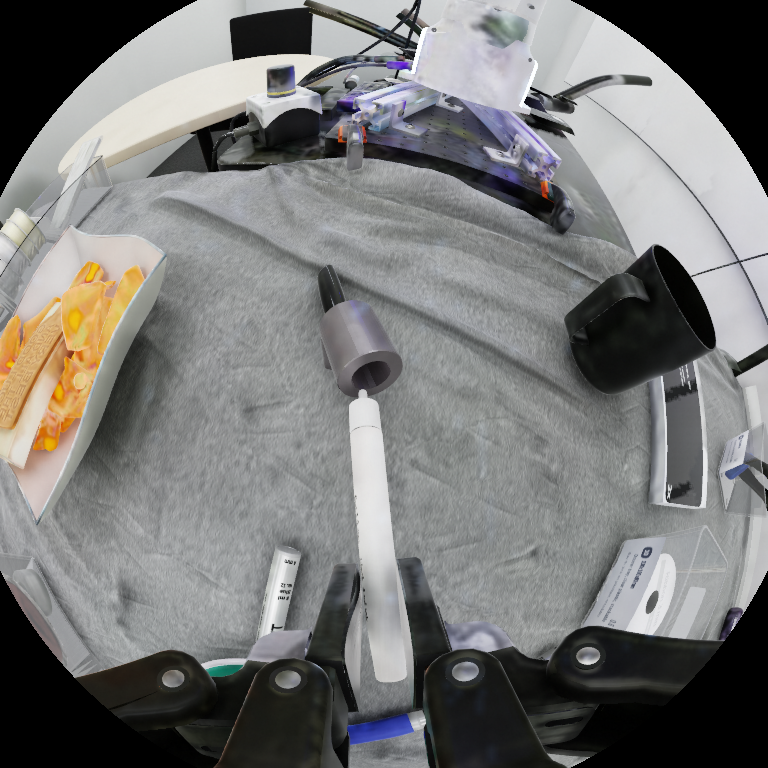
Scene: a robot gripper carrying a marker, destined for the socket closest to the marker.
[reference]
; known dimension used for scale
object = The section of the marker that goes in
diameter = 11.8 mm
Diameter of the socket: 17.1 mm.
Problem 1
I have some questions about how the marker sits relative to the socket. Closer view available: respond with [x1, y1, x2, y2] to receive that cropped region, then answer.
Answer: [290, 340, 440, 490]
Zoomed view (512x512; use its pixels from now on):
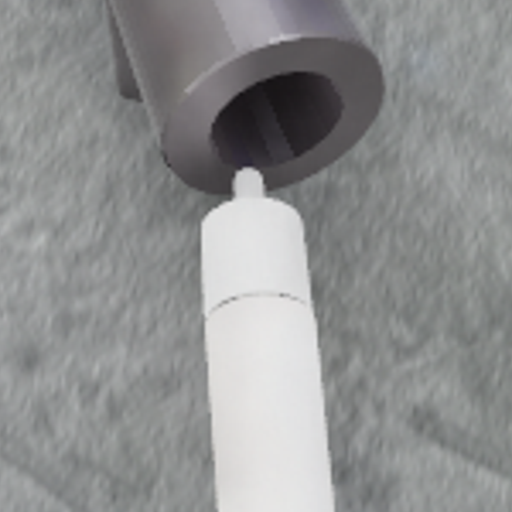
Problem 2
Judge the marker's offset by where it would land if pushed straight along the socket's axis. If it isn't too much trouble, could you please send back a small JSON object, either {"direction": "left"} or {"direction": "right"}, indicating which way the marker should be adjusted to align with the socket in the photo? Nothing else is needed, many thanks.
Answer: {"direction": "right"}
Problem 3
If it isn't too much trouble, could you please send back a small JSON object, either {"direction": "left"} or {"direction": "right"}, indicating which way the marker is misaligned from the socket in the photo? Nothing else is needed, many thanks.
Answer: {"direction": "left"}
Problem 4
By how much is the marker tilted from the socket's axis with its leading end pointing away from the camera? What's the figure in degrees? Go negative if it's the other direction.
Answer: +7.0
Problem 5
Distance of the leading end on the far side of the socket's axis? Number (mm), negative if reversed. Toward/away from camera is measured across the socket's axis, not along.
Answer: +4.5
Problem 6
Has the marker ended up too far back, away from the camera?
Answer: Yes
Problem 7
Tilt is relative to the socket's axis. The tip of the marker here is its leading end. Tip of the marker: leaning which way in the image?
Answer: Right
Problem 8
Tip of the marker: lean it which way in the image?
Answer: Left
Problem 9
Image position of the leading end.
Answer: [247, 171]
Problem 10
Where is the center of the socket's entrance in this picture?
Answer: [277, 122]
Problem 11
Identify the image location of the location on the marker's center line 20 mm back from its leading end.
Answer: [258, 310]
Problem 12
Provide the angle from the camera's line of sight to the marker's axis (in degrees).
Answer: 50.5
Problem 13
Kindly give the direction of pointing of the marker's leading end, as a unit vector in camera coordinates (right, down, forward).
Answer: [-0.10, -0.76, 0.65]
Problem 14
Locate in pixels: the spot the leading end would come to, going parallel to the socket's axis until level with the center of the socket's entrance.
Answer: [243, 160]
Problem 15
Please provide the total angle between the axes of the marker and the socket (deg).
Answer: 15.5
